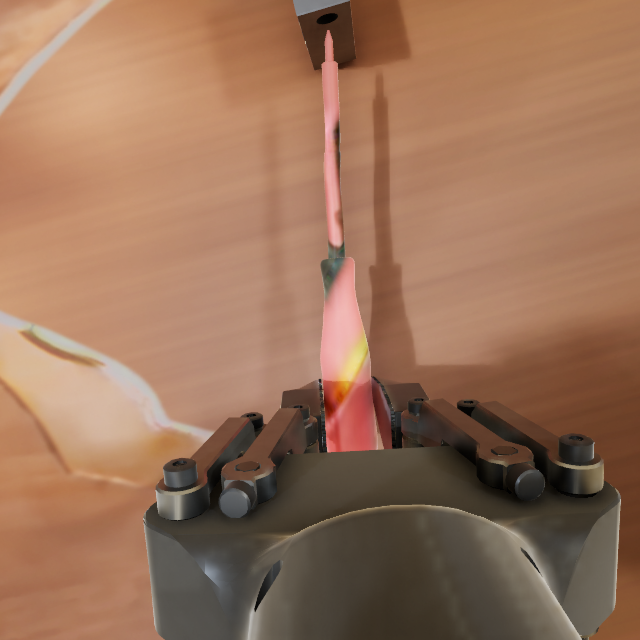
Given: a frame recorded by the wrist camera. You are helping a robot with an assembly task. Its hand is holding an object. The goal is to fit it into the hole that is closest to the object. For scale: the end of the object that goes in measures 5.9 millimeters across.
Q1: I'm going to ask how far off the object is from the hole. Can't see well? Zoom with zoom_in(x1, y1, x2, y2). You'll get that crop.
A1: zoom_in(280, 0, 410, 130)
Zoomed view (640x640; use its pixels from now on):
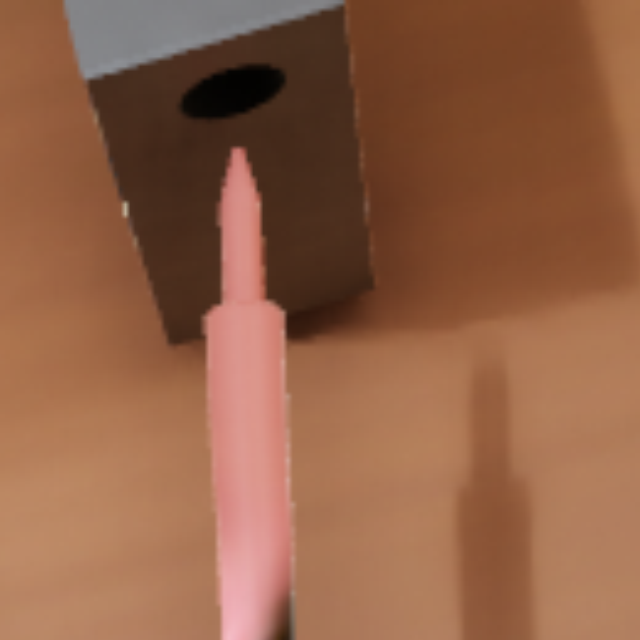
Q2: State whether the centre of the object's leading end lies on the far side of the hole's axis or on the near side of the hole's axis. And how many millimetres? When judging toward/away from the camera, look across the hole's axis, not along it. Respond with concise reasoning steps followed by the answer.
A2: Leading end at (237, 149), hole at (232, 92)
Gap along the axis ≈ 2.6 mm
Pushed straight in, it lands at (229, 114)
Its miss has a component of 20.2 px to the far side
Scale that way ≈ 5.8 px/mm
Offset = 20.2 / 5.8 = 3.5 mm
So: 3.5 mm to the far side
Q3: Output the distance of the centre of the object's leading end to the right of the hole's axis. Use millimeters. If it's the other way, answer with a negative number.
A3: -0.6
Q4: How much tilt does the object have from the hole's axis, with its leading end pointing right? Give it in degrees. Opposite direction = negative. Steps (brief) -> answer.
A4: Leading end at (237, 149)
30 mm back along its center line: (262, 562)
If it were straight, that would be at (332, 550)
The difference has a component of 70.9 px left
At about 13.55 px/mm, that's 70.9 / 13.55 = 5.2 mm
Its rear end leans asin(5.2 / 30) = 10° that way, so its leading end points right
So: +10
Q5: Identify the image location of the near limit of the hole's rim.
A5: (226, 69)
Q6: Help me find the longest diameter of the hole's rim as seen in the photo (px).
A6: 111
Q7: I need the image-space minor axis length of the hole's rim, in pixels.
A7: 46
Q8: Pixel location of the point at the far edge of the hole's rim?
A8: (237, 115)
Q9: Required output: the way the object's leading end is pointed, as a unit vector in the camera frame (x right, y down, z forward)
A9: [-0.06, -1.00, -0.06]
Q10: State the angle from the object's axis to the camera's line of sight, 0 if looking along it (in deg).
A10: 68
